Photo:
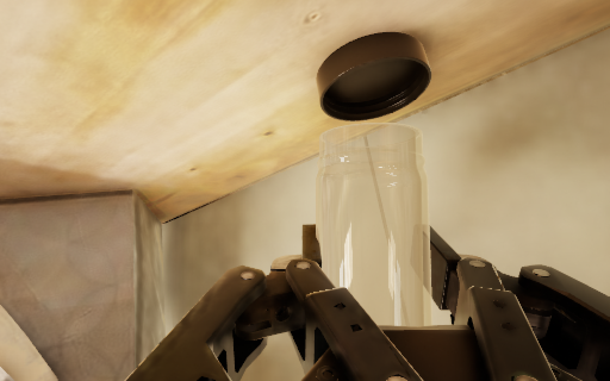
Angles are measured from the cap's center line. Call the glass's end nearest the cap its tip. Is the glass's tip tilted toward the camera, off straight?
Yes.
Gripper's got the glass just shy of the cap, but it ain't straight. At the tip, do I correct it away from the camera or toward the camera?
Away
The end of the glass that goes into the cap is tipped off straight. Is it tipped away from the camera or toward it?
toward
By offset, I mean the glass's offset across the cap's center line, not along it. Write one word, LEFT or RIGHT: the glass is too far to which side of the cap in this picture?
LEFT
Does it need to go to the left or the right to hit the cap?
right
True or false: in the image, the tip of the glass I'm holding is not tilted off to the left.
True
